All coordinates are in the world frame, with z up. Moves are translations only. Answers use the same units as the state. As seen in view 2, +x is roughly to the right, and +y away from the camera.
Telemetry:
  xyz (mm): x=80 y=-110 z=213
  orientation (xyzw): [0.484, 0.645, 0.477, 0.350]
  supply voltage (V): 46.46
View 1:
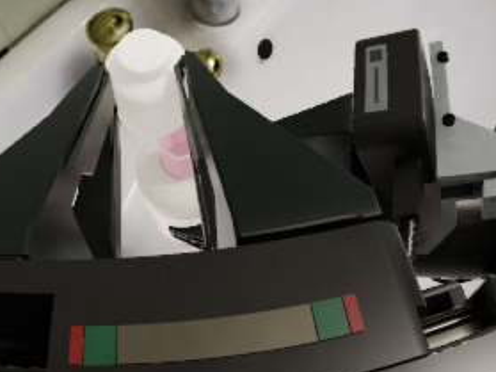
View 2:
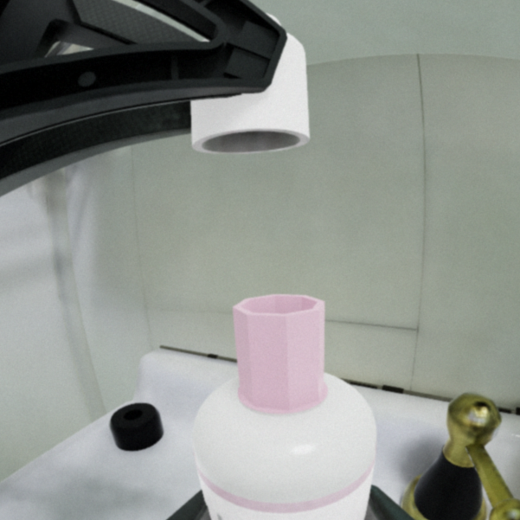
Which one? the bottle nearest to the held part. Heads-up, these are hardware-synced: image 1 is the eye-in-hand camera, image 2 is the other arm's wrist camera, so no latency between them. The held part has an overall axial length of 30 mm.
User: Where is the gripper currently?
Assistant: x=80 y=-110 z=213
